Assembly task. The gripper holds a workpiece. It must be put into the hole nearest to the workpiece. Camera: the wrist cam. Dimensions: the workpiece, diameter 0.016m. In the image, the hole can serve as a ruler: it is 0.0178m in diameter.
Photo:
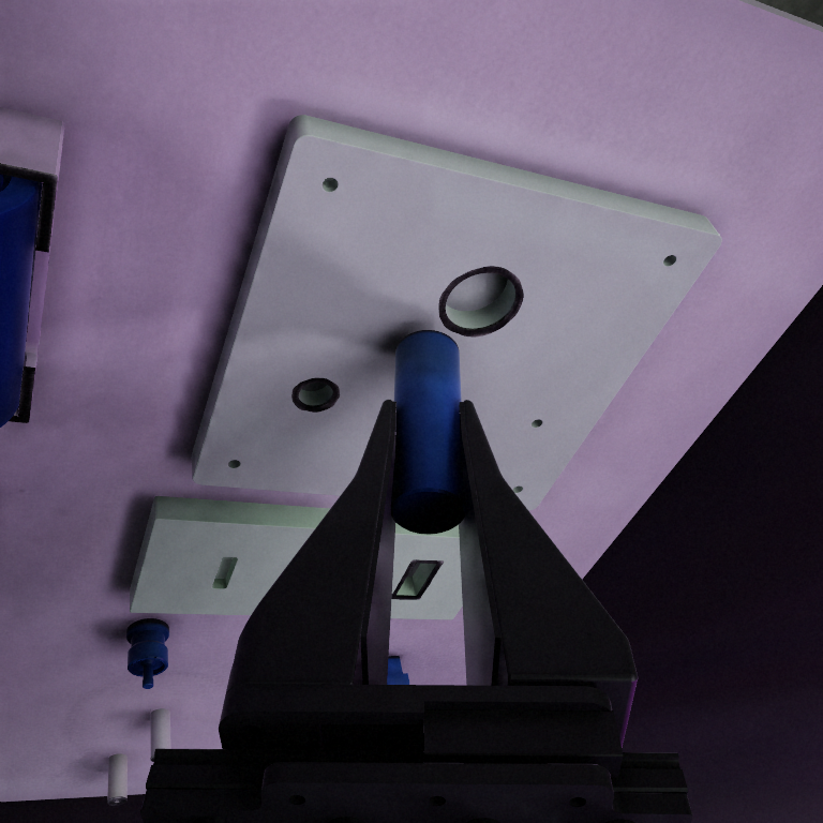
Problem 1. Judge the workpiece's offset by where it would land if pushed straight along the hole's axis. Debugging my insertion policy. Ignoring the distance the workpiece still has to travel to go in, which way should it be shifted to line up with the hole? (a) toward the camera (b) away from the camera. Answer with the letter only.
a
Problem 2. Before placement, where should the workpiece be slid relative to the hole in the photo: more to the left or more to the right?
It should be slid more to the right.
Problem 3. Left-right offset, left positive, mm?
17 mm
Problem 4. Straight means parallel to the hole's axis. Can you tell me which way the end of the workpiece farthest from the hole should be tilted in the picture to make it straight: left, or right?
Right
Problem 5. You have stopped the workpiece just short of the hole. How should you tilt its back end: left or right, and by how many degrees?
Right, 12°
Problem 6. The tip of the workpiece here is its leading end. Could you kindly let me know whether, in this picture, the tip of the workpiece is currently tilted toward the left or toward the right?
The tip is tilted toward the right.
